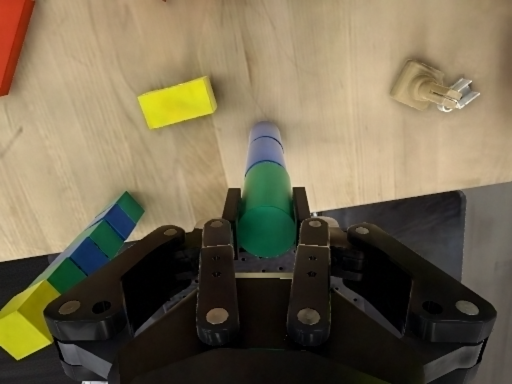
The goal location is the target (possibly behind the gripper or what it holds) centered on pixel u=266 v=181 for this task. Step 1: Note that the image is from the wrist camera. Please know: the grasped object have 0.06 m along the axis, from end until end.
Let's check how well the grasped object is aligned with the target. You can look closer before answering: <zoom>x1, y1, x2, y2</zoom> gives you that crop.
<zoom>200, 120, 340, 260</zoom>
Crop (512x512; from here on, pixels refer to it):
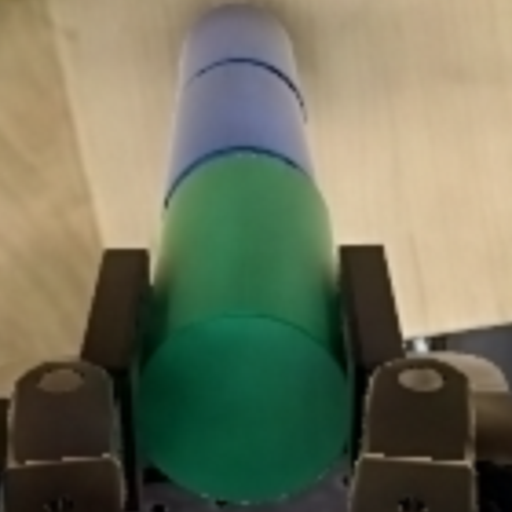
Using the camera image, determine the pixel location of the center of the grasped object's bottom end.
(246, 232)
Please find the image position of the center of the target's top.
(243, 223)
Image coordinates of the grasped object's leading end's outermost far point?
(250, 307)
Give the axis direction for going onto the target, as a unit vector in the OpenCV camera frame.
[0.01, -0.39, 0.92]
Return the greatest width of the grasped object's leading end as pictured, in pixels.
169 px
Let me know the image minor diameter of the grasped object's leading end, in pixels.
154 px
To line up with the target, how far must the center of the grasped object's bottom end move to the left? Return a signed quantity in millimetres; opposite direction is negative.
1
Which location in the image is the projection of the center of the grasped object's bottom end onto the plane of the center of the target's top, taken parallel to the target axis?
(245, 211)
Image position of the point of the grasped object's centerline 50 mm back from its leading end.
(243, 376)
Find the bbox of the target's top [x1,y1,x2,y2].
[162, 146, 323, 296]
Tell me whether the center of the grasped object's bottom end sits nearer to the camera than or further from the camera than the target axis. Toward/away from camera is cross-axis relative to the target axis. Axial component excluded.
Nearer
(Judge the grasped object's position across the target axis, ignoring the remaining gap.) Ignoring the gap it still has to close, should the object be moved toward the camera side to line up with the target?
No
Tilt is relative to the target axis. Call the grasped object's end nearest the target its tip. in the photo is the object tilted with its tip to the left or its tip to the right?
right
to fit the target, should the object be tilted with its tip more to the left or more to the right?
left
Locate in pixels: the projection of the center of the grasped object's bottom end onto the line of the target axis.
(244, 244)
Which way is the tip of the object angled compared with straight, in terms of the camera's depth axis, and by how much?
Toward the camera, 2°
